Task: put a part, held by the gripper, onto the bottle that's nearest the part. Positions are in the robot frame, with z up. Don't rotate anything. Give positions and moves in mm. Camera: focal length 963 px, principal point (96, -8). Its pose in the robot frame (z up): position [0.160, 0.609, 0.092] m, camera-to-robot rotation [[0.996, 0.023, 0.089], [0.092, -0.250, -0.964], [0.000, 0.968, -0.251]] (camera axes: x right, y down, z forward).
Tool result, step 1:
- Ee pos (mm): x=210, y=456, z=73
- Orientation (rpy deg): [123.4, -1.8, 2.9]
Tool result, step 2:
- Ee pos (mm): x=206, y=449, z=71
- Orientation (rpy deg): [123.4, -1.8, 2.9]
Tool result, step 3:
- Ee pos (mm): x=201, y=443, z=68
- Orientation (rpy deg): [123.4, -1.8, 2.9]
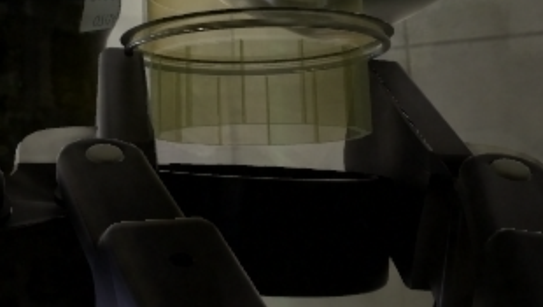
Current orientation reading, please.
[123.4, -1.8, 2.9]

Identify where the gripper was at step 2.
x=206, y=449, z=71

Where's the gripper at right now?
x=201, y=443, z=68
